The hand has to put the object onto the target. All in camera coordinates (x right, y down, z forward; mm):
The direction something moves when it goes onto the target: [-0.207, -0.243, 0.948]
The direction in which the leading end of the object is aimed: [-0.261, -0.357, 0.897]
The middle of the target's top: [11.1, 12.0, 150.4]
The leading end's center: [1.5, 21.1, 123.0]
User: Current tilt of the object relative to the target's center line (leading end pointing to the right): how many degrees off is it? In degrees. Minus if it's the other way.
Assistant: -3
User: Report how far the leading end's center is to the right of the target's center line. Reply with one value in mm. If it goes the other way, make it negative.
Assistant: -15
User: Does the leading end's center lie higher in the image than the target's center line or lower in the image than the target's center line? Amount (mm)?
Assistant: lower, 2 mm
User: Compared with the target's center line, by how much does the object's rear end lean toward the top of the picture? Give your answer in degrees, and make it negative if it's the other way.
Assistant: -7
